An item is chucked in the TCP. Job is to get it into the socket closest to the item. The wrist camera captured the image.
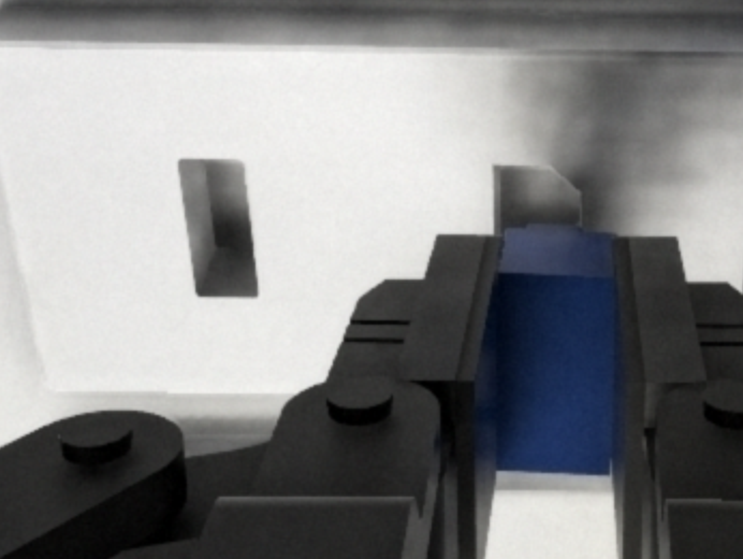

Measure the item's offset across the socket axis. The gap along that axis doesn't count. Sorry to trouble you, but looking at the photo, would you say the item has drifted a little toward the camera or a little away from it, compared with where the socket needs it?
away
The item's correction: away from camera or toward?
Toward the camera.
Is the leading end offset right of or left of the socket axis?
Right
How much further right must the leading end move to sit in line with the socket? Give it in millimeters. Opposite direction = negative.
-3
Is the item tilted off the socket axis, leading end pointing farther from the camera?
Yes
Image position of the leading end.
x=558, y=292
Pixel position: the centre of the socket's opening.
x=537, y=233
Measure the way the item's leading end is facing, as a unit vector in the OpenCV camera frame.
[0.00, -0.20, 0.98]
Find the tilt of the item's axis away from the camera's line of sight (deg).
18 deg
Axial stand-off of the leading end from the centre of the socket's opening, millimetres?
4 mm
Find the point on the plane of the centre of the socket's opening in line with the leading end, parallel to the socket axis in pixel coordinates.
x=559, y=270
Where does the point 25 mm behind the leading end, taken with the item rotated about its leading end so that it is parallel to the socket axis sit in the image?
x=553, y=440
